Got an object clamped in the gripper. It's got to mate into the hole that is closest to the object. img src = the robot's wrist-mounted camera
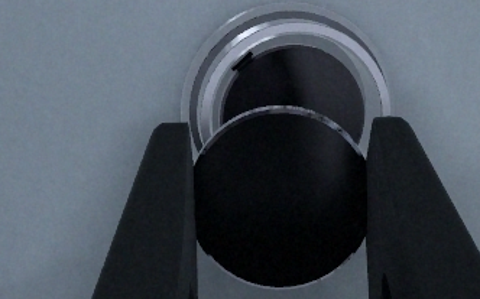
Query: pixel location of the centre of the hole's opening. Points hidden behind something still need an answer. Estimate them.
[296, 118]

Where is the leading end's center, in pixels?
[279, 193]

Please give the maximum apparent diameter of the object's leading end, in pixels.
183

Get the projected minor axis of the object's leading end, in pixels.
176

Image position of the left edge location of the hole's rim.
[211, 120]

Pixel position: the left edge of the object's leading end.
[188, 194]

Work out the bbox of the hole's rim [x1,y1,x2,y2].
[212, 35, 378, 201]

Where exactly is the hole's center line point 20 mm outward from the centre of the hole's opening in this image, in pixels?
[326, 150]

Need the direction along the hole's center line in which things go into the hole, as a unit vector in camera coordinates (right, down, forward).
[-0.13, -0.17, 0.98]

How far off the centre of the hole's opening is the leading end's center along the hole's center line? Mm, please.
Hard to tell when looking along the axis: roughly 21 to 36 mm. A look from the side would help.

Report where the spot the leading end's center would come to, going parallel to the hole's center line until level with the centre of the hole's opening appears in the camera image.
[252, 147]

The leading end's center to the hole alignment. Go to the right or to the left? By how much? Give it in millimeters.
5.9 mm right

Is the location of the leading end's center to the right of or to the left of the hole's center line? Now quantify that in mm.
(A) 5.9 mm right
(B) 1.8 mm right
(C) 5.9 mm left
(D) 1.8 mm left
C

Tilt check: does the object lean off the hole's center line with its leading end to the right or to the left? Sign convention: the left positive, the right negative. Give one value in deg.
-6

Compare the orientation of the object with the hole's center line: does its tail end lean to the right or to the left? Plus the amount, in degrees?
6° left

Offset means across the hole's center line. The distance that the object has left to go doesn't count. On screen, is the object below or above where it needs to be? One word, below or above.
below

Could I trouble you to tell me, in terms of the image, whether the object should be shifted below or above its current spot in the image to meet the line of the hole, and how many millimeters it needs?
Above, 3.8 mm
